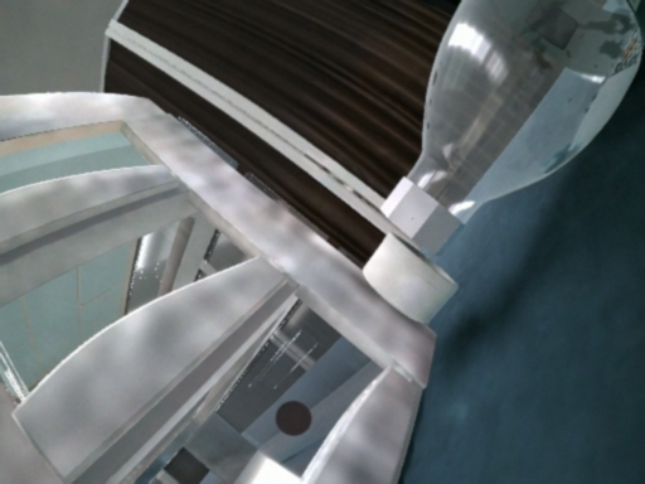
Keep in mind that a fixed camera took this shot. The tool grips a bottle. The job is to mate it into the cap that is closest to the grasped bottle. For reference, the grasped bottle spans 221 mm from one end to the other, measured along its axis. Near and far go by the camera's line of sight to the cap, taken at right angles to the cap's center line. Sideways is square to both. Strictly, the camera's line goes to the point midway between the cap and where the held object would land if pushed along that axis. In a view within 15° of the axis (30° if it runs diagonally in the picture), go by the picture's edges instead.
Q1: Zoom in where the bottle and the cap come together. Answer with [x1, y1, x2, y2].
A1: [280, 30, 570, 320]
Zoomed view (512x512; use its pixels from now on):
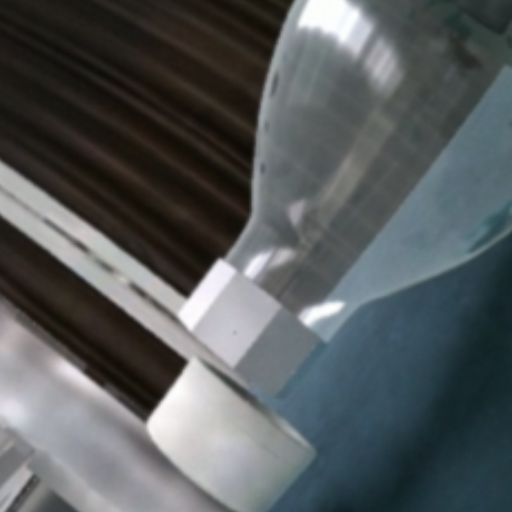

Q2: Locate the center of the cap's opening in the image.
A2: (257, 403)

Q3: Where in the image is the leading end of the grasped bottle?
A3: (231, 358)

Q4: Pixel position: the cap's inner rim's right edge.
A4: (310, 446)

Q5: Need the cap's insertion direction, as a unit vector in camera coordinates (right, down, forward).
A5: [-0.58, 0.79, 0.21]

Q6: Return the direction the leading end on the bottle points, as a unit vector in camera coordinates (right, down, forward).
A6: [-0.57, 0.77, 0.28]

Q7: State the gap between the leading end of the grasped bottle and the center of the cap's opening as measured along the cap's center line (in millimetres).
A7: 4.2

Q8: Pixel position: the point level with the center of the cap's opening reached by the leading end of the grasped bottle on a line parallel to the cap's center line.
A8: (218, 375)

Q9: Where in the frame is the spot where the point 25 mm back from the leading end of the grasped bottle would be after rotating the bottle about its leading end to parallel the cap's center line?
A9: (307, 254)

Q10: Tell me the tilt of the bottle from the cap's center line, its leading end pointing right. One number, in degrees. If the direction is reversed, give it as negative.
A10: -2

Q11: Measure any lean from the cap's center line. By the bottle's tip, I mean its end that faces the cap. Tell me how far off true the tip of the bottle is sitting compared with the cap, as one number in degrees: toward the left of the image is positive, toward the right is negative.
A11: 2°

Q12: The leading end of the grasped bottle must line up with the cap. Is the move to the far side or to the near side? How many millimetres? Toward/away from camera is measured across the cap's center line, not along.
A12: Hard to tell from this view: somewhere between 0.0 mm and 25.0 mm to the far side. I'd look again from closer, or from another side.

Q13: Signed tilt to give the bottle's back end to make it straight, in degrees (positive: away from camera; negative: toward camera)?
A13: +4°

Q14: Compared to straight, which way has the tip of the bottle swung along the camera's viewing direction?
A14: Away from the camera
